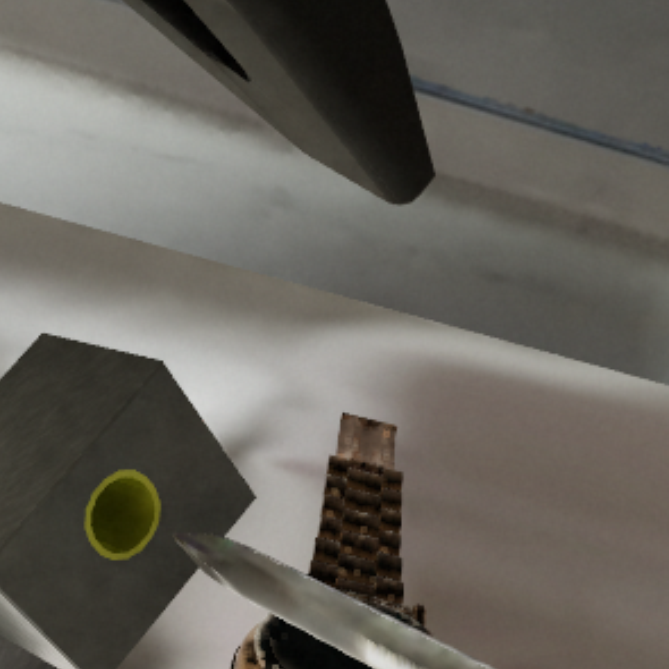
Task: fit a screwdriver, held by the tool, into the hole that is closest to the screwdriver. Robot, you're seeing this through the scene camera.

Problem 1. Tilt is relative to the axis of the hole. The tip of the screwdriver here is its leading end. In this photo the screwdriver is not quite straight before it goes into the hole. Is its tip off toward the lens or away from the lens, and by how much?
Toward the lens, 3°

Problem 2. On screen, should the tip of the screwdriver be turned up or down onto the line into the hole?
down
